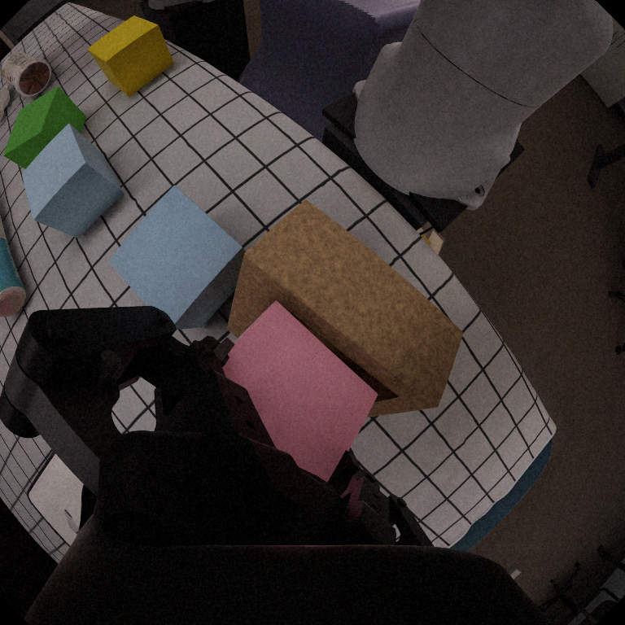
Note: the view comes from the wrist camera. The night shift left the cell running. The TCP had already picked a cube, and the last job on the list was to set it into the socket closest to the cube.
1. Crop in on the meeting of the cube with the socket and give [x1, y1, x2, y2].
[150, 200, 420, 470]
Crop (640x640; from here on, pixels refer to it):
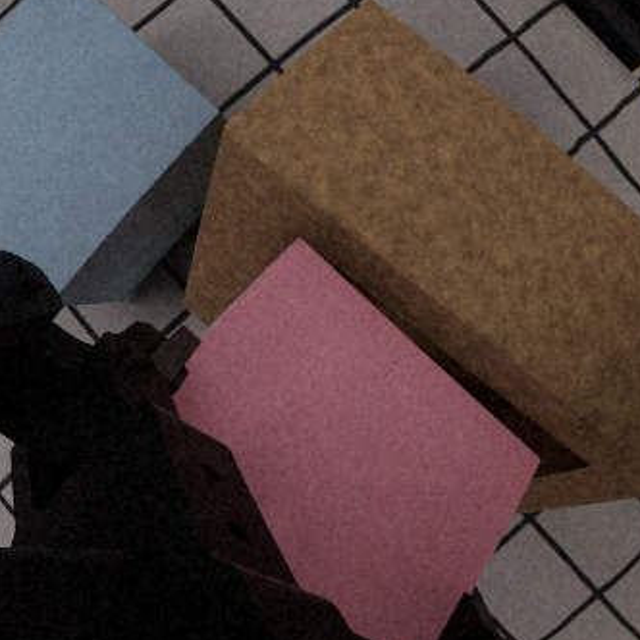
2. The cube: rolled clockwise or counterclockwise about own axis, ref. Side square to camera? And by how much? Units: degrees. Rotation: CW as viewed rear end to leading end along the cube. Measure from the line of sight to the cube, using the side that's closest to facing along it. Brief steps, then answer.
Across its leading end, its midline runs from (245, 289) to (453, 474)
Square to the camera, that would run from (237, 303) to (470, 468)
So it's rolled about 15° clockwise
Final answer: clockwise, 15°
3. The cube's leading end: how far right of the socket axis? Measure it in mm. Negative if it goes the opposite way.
-13.0
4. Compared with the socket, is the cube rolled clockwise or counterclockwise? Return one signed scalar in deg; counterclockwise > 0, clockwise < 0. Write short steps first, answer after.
Across its leading end, its midline runs from (245, 289) to (453, 474)
Matched to the socket, that would run from (240, 296) to (462, 471)
So it's rolled about 8° clockwise
Final answer: -8
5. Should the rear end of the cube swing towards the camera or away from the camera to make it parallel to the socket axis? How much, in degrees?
away, 5°
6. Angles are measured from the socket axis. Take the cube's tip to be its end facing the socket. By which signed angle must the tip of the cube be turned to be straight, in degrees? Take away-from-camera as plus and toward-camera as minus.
-5°
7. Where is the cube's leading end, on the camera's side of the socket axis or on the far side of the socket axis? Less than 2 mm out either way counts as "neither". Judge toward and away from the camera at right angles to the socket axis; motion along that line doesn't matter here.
camera's side
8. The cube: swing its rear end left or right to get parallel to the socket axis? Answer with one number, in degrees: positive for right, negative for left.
0
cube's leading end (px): (353, 387)
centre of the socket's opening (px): (406, 403)
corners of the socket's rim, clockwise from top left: (332, 262), (591, 466), (454, 493), (268, 352)
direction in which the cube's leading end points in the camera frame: [0.50, -0.65, 0.57]
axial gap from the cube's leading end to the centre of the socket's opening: 5.8 mm
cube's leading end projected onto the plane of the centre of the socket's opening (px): (365, 369)
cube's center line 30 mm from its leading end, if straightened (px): (281, 486)
